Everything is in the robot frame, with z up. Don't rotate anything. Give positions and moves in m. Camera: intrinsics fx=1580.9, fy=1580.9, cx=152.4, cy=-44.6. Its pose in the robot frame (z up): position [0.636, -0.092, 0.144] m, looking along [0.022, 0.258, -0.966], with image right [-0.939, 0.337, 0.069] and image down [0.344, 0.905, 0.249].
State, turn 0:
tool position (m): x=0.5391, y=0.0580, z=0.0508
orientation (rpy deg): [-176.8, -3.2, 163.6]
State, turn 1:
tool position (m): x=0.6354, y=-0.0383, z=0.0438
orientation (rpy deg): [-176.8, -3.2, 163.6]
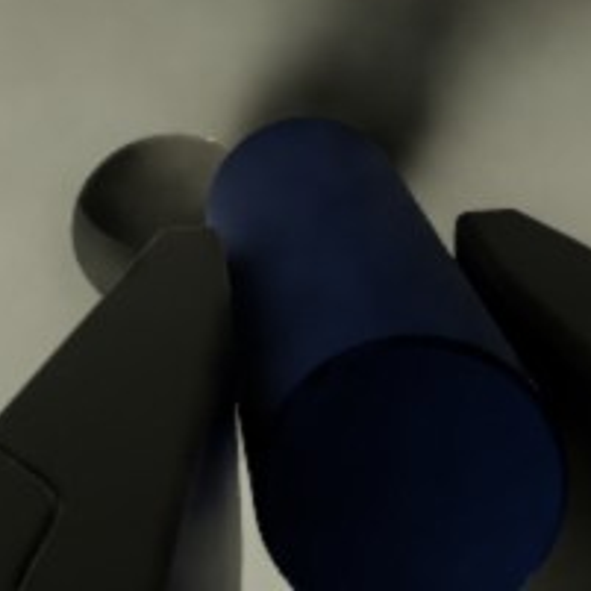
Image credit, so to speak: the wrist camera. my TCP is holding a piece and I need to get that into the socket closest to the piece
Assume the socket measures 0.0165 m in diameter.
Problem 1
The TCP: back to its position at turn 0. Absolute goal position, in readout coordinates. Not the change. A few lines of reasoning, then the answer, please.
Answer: Now at x=0.6354, y=-0.0383, z=0.0438
Move by x=-0.0963, y=0.0963, z=0.0070
x: 0.6354 - 0.0963 = 0.5391
y: -0.0383 + 0.0963 = 0.0580
z: 0.0438 + 0.0070 = 0.0508
So: x=0.5391, y=0.0580, z=0.0508
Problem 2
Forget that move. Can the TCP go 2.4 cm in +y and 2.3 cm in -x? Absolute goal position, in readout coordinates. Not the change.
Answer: x=0.6124, y=-0.0143, z=0.0438
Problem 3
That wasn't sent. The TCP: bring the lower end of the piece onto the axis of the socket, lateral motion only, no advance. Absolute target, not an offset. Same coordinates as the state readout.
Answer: x=0.6464, y=-0.0389, z=0.0438
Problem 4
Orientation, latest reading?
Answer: [-176.8, -3.2, 163.6]
